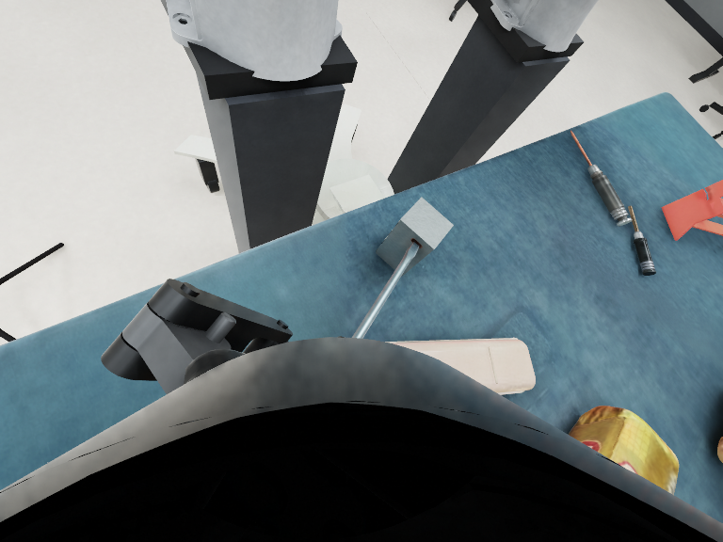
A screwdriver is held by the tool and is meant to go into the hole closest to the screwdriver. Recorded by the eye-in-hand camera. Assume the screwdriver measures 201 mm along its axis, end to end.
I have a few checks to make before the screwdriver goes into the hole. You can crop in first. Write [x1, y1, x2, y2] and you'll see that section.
[370, 190, 470, 290]
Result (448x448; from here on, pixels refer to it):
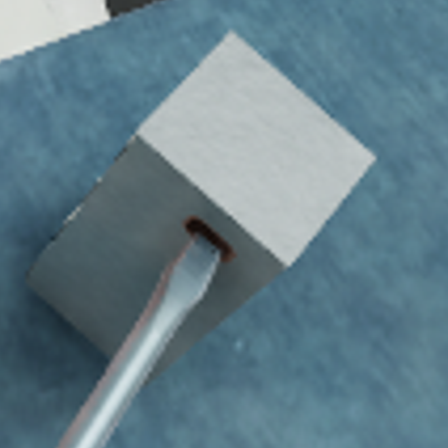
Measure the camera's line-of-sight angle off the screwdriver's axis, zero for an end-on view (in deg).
45 degrees
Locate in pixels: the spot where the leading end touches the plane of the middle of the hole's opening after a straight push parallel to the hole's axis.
(210, 241)
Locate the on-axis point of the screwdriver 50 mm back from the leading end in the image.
(89, 437)
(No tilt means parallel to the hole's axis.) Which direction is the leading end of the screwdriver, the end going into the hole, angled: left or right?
left
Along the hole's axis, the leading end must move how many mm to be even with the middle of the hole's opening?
0.7 mm
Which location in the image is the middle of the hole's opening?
(209, 239)
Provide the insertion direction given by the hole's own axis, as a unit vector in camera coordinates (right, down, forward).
[0.61, -0.66, 0.45]
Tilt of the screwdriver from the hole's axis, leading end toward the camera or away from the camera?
Away
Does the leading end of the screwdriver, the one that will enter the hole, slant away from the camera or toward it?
away
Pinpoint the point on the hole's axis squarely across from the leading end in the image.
(207, 241)
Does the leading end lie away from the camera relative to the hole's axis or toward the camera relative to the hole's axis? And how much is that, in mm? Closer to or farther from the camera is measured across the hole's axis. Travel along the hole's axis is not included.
Away, 0.2 mm
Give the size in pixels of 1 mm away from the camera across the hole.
3.5
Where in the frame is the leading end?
(208, 243)
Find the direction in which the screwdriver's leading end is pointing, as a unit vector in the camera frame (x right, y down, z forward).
[0.48, -0.66, 0.57]
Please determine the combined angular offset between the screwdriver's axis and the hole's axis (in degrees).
10 degrees
